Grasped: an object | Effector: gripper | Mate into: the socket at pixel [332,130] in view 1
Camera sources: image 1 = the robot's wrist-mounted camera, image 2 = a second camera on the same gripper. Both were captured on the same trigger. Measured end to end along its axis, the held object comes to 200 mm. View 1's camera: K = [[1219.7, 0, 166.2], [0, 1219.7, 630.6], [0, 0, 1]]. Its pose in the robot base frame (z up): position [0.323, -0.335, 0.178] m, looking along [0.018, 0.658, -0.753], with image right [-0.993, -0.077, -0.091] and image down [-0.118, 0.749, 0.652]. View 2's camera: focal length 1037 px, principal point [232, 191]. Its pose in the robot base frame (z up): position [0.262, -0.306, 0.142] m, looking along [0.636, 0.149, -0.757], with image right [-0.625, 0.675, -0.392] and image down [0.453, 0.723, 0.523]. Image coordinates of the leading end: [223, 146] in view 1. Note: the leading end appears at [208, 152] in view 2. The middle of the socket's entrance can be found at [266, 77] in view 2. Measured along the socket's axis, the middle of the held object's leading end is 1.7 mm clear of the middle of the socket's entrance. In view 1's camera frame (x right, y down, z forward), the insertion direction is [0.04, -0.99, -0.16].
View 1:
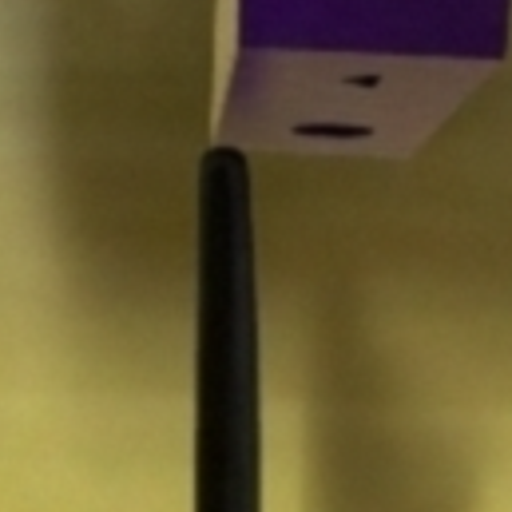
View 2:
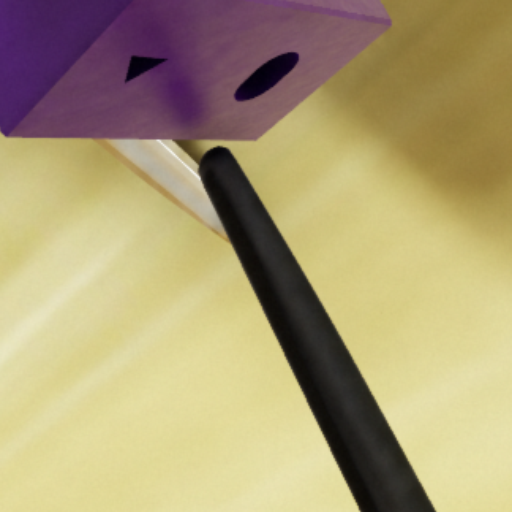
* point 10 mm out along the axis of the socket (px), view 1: [326, 245]
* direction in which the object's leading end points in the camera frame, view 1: [-0.02, -0.99, -0.14]
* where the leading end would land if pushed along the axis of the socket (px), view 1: [224, 126]
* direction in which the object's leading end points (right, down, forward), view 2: [-0.44, -0.82, 0.37]
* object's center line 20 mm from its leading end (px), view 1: [226, 371]
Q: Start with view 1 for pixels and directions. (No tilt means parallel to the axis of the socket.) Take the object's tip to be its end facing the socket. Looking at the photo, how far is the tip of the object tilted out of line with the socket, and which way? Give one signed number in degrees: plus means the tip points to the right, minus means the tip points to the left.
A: -3.4°
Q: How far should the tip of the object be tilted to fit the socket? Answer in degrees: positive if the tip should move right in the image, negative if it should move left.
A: +3.4°
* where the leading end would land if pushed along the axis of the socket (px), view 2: [201, 137]
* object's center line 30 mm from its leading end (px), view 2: [359, 438]
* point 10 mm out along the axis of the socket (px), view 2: [314, 170]
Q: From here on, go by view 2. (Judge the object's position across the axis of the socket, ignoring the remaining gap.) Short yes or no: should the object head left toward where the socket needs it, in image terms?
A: No
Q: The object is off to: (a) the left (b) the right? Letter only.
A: a
